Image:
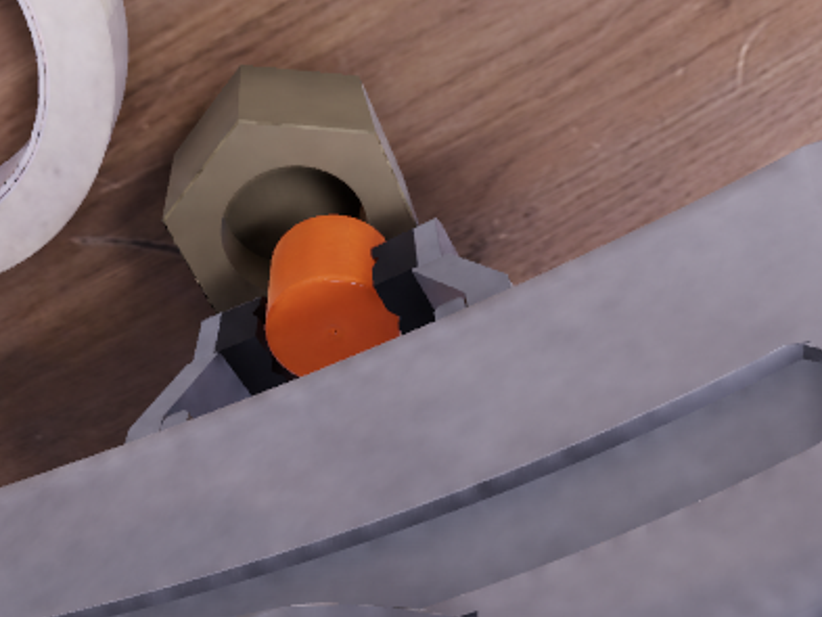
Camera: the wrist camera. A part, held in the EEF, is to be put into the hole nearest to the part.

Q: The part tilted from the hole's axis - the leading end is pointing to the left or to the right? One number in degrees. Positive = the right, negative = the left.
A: +4.4
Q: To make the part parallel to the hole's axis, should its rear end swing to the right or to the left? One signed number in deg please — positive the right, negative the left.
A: +4.4
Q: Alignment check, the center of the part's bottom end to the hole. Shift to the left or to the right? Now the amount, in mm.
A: 7.3 mm left
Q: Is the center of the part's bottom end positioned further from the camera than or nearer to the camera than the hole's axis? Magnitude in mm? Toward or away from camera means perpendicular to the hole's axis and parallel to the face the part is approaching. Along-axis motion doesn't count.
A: 6.0 mm further
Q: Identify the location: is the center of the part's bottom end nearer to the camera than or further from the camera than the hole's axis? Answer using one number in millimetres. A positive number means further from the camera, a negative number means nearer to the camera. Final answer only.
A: +6.0
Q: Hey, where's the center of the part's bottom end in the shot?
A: (332, 268)
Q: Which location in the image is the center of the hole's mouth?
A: (294, 232)
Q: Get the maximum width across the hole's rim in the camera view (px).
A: 147
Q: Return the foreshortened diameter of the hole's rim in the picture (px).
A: 129
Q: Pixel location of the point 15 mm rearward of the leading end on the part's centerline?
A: (332, 307)
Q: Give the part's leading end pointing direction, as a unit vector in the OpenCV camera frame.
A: [-0.02, -0.37, 0.93]
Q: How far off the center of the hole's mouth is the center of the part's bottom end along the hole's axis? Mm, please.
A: 6.8 mm
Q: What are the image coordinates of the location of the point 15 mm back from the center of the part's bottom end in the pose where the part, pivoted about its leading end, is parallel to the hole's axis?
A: (338, 305)
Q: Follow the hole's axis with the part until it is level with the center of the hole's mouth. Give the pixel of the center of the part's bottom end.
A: (330, 252)
